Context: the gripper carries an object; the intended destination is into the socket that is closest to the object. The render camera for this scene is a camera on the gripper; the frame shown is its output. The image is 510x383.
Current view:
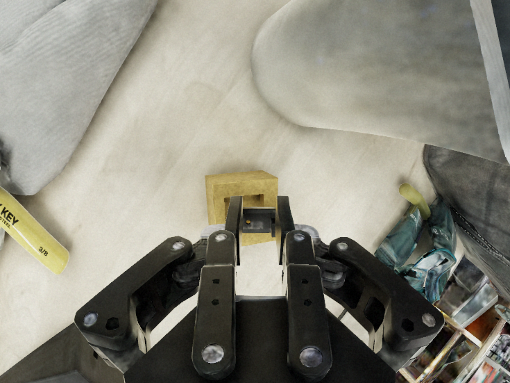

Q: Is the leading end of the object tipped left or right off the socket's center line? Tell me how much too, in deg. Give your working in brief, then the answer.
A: Leading end at (258,219)
10 mm back along its center line: (258,225)
If it were straight, that would be at (264,225)
The difference has a component of 5.4 px left
At about 1.62 px/mm, that's 5.4 / 1.62 = 3.3 mm
Its tail end leans asin(3.3 / 10) = 19° that way, so its leading end points right
So: right, 19°
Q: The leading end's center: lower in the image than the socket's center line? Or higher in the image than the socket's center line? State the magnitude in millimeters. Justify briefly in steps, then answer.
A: Leading end at (258,219), socket at (244,210)
Gap along the axis ≈ 12.3 mm
Pushed straight in, it lands at (252,213)
Its miss has a component of 3.4 px down in the image
Scale that way ≈ 1.44 px/mm
Offset = 3.4 / 1.44 = 2.4 mm
So: lower, 2.4 mm
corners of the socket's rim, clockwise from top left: (224,197), (263,193), (263,222), (225,228)
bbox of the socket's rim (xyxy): [224, 193, 263, 228]
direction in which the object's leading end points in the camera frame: [-0.01, -0.40, 0.92]
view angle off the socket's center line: 26°
